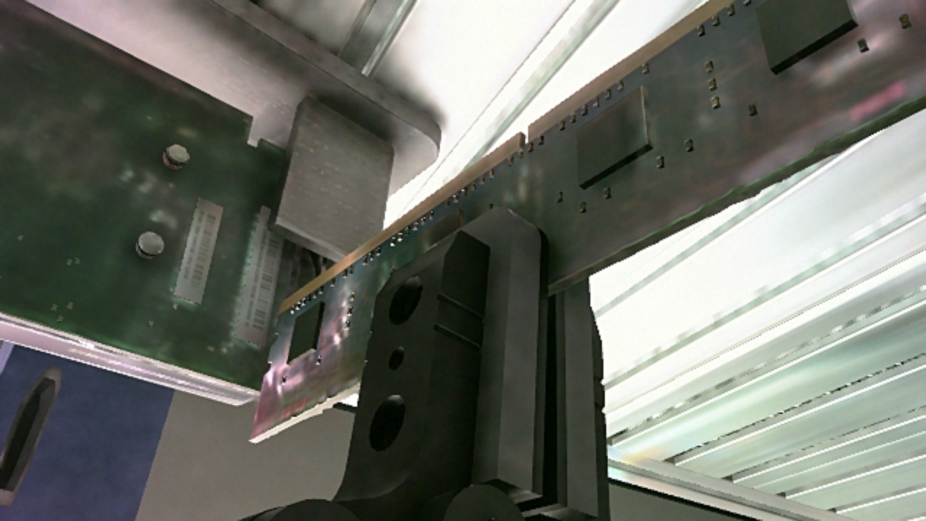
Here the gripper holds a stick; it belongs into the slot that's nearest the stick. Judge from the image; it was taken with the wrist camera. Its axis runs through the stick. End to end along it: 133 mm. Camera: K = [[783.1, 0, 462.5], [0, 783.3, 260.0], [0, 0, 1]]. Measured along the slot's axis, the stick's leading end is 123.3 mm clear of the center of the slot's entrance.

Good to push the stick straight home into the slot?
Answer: Not yet. Shift the stick 16 mm to the left and 14 mm toward the top of the picture. Then guide it straight in.

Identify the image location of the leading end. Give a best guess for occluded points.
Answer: (268, 369)

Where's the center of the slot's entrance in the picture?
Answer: (26, 431)

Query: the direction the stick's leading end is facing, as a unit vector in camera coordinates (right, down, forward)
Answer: [-0.66, 0.40, 0.64]

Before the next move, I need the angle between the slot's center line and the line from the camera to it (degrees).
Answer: 19°

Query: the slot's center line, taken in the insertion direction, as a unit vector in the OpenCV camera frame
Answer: [-0.65, 0.38, 0.66]

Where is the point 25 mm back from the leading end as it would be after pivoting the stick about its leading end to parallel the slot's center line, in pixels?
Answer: (336, 327)

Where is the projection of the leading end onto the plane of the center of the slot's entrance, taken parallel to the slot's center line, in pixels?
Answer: (70, 488)

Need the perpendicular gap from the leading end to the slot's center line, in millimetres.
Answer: 22 mm
